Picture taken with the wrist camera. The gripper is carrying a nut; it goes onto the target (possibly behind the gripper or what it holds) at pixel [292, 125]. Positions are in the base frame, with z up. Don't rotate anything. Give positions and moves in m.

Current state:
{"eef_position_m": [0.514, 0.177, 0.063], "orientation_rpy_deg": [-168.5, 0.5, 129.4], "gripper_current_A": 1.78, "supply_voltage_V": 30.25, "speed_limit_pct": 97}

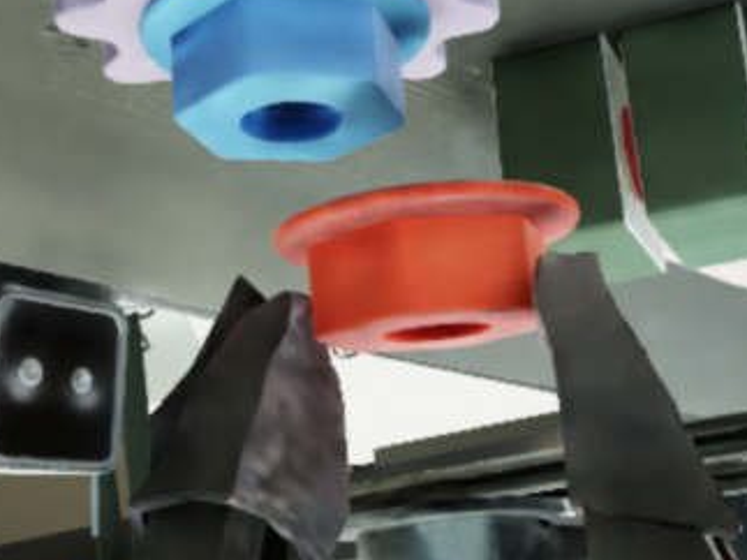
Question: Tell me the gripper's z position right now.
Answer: 0.063 m

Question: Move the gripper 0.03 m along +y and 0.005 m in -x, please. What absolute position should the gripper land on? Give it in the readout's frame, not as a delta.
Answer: [0.509, 0.207, 0.063]

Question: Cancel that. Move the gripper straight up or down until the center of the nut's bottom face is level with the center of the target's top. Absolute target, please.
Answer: [0.514, 0.177, 0.050]
